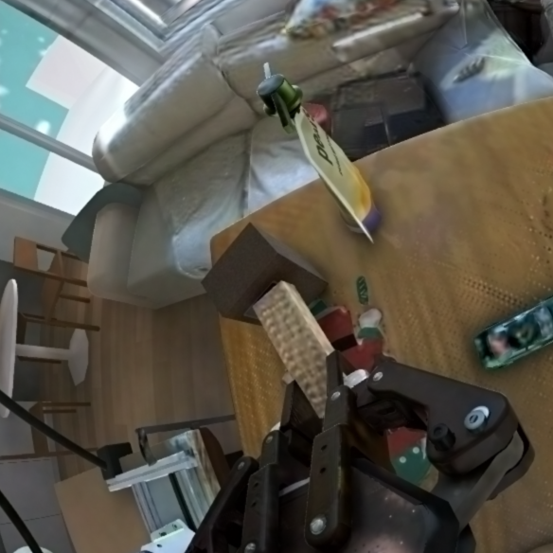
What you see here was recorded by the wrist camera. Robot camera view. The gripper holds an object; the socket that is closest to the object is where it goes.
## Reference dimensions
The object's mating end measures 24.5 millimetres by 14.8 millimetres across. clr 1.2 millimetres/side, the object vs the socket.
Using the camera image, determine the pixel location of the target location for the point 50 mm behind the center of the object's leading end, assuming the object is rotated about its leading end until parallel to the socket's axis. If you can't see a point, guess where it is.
(324, 358)

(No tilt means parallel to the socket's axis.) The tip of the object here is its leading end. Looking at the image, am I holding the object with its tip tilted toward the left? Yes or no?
No

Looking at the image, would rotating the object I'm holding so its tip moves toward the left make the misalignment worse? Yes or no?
No

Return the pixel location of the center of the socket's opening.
(266, 301)

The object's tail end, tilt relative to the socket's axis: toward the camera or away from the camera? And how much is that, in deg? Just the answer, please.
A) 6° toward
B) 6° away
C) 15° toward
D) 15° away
B

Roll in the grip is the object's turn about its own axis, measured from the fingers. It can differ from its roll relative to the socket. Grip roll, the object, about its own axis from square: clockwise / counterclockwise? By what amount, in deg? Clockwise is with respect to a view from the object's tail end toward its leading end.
counterclockwise, 2°

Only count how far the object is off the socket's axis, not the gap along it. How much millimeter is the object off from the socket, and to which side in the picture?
5.3 mm to the right

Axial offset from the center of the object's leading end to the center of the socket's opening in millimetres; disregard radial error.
7.1 mm

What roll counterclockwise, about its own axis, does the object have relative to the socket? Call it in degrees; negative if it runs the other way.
2

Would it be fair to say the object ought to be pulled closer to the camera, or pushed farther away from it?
pushed

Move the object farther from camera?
Yes

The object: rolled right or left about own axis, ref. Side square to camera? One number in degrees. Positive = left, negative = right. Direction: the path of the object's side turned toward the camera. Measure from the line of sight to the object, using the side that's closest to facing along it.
23

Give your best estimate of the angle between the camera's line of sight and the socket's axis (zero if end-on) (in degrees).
58°

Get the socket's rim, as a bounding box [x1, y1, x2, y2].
[244, 282, 287, 318]

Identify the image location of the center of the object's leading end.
(272, 295)

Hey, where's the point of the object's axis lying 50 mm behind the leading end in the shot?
(316, 367)

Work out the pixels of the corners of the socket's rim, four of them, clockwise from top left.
(272, 282), (287, 288), (260, 318), (244, 314)
